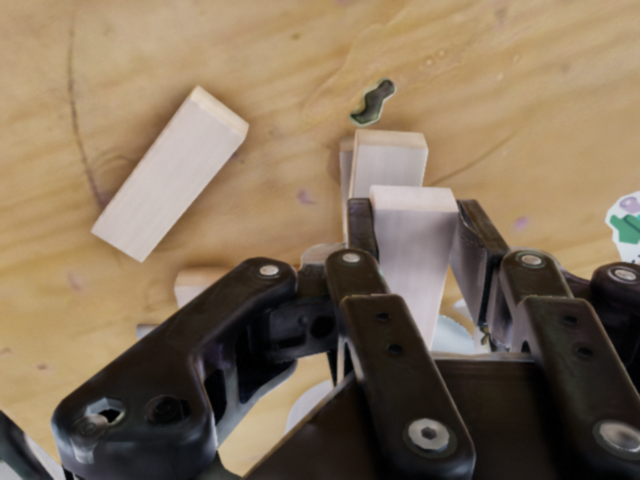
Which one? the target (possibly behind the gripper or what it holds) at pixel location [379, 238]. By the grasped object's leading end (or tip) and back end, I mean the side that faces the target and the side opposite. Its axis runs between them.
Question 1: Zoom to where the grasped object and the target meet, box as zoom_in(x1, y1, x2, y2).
zoom_in(200, 120, 530, 450)
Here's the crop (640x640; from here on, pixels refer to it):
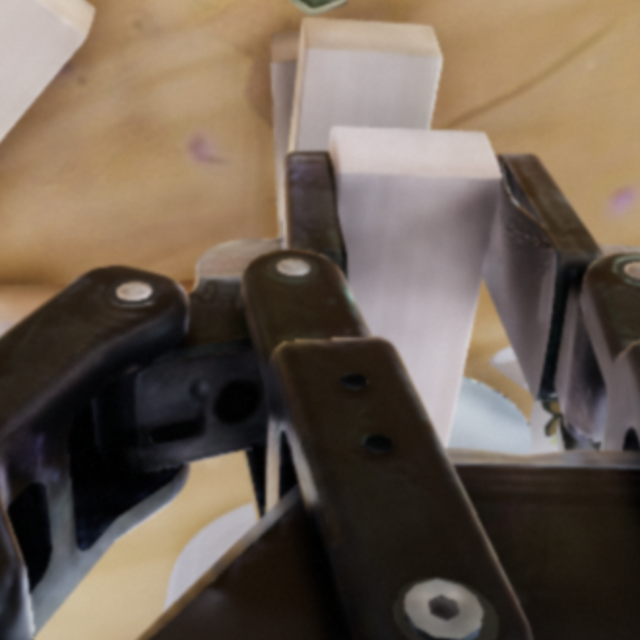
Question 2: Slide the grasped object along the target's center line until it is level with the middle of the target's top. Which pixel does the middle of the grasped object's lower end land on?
[368, 236]
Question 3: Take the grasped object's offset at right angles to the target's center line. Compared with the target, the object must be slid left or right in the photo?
Left
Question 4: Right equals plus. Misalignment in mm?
3.8 mm
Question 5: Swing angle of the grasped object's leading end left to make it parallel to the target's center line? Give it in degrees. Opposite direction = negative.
-1
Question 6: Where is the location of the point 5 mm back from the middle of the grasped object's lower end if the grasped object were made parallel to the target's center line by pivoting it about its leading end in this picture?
[383, 334]
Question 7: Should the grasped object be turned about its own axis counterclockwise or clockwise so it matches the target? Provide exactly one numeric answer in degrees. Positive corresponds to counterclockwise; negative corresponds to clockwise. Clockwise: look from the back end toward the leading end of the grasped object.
-1
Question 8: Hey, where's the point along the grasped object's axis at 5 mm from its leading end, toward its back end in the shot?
[383, 334]
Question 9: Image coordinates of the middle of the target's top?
[348, 230]
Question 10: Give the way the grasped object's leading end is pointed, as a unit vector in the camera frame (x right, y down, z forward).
[0.01, -0.56, 0.83]
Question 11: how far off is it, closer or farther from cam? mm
farther, 1.9 mm
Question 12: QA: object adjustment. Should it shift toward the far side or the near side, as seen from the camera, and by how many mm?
Near side, 1.9 mm
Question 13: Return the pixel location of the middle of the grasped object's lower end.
[380, 316]
